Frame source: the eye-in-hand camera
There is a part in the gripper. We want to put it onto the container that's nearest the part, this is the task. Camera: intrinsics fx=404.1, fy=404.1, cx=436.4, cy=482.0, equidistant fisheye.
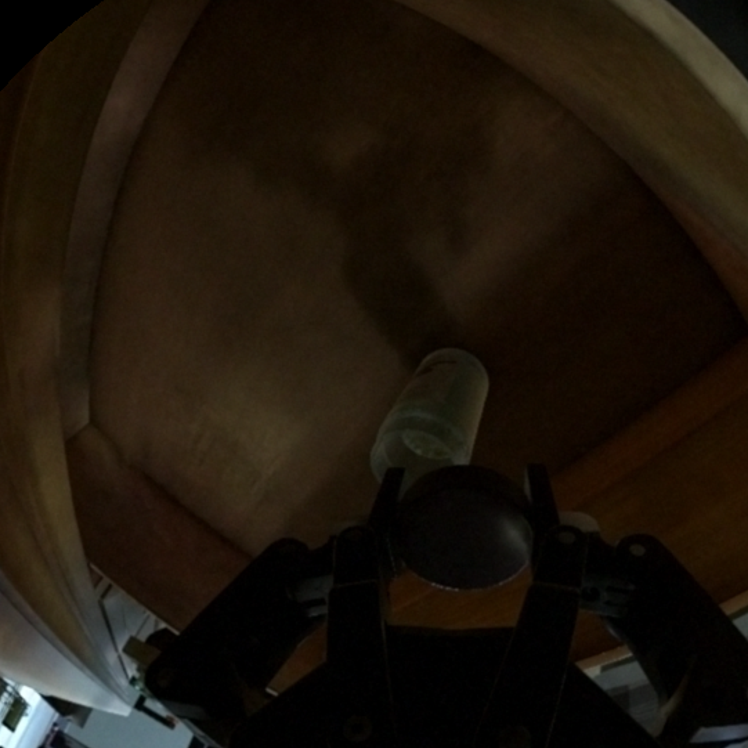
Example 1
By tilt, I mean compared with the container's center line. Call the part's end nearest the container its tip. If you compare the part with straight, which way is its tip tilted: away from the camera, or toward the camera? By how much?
Away from the camera, 5.8 degrees

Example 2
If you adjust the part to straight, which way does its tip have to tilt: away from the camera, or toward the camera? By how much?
Toward the camera, 5.8 degrees

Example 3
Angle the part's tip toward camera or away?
toward

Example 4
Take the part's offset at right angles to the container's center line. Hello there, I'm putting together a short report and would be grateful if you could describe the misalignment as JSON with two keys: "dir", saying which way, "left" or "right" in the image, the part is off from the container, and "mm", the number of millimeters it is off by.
{"dir": "right", "mm": 23}

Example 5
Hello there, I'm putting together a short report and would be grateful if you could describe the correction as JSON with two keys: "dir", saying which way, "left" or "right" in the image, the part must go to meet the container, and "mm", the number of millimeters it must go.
{"dir": "left", "mm": 23}

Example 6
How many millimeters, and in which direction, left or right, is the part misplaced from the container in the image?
23 mm, right

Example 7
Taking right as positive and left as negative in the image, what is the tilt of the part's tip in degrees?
-5.5°

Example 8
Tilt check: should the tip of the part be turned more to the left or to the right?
right

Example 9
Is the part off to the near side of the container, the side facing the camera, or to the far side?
near

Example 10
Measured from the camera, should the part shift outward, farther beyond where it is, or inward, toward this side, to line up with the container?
Outward
